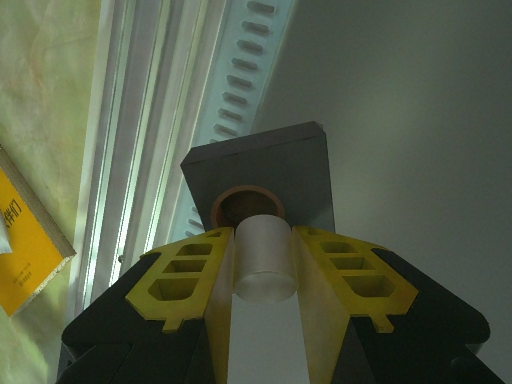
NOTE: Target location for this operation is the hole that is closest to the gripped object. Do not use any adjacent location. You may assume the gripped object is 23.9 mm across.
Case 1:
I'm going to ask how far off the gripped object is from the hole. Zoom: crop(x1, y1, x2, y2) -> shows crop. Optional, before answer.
crop(180, 110, 370, 300)
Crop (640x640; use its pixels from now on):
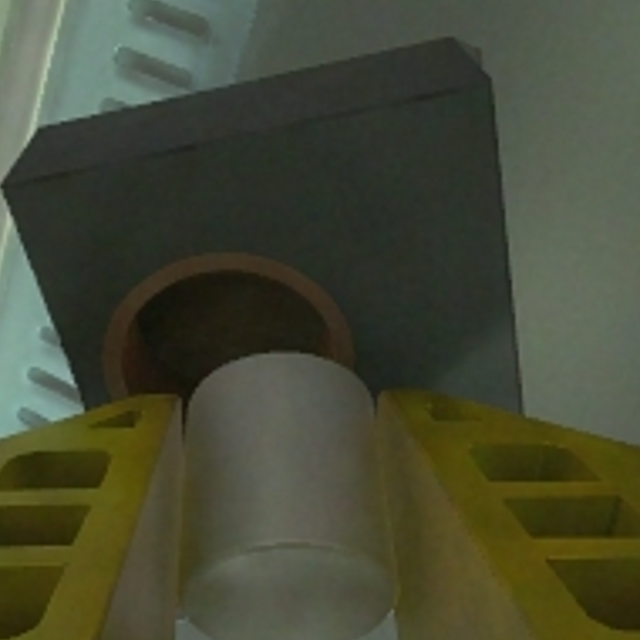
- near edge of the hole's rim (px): (225, 270)
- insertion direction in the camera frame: [-0.01, -0.46, 0.89]
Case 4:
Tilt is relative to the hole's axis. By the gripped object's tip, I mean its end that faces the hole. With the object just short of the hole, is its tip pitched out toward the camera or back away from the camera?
Out toward the camera
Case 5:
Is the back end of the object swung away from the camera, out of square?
Yes
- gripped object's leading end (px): (280, 416)
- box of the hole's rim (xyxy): [121, 270, 336, 451]
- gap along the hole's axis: 3.6 mm
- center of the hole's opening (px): (228, 365)
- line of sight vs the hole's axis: 33°
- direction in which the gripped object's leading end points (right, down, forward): [-0.01, -0.66, 0.75]
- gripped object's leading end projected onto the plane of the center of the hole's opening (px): (279, 400)
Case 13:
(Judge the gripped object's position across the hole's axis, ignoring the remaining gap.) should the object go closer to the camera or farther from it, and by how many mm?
closer to the camera, 5.6 mm
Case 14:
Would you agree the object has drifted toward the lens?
No
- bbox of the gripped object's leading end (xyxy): [187, 352, 373, 472]
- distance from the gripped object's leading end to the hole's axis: 8.6 mm
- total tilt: 14°
